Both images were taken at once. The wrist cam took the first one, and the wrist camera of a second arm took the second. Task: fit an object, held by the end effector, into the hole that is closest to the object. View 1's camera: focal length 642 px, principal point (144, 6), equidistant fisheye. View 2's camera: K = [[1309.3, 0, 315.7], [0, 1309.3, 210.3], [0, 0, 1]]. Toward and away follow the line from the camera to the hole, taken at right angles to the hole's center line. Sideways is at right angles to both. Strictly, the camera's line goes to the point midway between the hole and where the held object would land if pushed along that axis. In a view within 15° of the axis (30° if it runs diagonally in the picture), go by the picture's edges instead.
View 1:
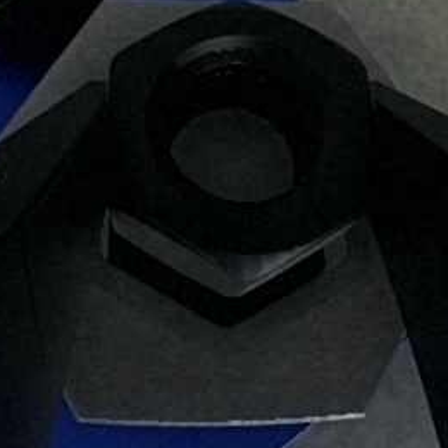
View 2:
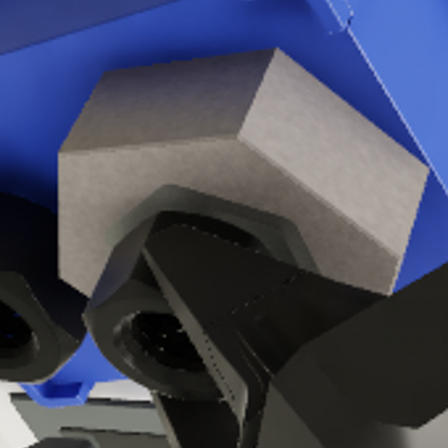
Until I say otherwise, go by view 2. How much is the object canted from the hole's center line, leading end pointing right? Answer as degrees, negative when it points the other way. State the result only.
-1
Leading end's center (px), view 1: (228, 174)
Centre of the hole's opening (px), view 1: (224, 192)
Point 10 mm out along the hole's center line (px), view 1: (230, 176)
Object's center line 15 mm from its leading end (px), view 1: (237, 148)
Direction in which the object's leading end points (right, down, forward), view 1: [0.02, 0.53, 0.85]
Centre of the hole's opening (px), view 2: (219, 270)
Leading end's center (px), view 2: (205, 267)
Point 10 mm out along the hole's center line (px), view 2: (206, 300)
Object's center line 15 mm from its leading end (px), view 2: (187, 313)
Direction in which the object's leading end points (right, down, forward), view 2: [0.24, -0.72, 0.65]
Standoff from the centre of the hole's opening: 0.8 mm
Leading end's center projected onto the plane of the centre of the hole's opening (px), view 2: (206, 264)
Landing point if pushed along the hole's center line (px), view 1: (227, 175)
